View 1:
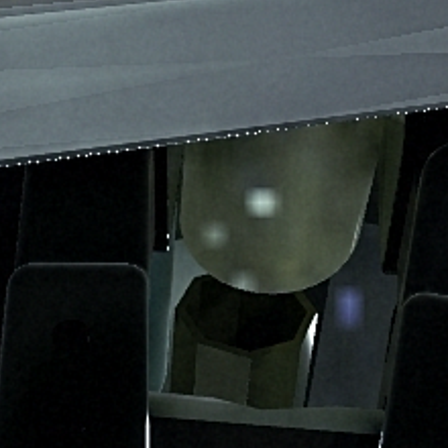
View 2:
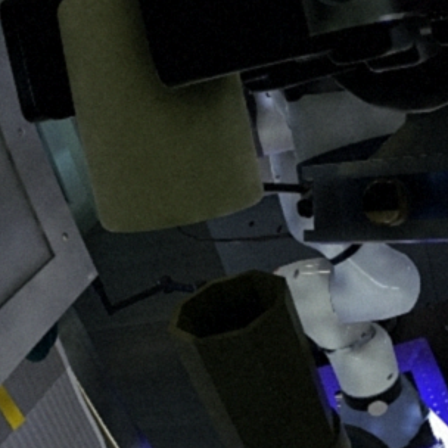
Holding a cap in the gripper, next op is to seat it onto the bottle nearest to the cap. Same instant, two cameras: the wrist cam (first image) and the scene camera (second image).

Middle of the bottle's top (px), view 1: (246, 310)
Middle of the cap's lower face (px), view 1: (269, 225)
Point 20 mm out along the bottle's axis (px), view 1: (257, 199)
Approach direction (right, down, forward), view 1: [-0.06, 0.77, 0.63]
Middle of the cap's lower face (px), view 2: (183, 214)
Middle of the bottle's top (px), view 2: (227, 303)
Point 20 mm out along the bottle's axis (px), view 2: (182, 190)
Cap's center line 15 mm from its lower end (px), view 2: (165, 116)
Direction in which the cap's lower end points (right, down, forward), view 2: [0.17, 0.98, 0.10]
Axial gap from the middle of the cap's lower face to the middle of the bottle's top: 16.0 mm
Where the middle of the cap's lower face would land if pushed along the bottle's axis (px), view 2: (218, 301)
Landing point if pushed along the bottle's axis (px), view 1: (259, 313)
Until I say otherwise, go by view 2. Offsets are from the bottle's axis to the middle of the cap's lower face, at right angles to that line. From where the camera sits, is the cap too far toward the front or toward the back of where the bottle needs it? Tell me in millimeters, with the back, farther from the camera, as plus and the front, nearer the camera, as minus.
+1.6 mm
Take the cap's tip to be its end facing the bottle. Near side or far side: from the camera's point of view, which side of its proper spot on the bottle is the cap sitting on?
Far side
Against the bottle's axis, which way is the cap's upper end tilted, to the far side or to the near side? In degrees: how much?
10 degrees to the far side
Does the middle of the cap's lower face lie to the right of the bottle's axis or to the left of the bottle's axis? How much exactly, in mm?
1.1 mm left
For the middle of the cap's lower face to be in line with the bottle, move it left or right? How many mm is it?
1.1 mm right
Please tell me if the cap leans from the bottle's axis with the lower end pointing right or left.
Left
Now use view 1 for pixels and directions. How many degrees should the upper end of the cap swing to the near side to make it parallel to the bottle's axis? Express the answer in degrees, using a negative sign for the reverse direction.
-14
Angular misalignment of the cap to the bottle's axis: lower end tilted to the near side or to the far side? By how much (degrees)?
14 degrees to the far side
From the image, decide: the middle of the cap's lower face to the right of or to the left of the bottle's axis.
Right
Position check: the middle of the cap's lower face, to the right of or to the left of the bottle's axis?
Right
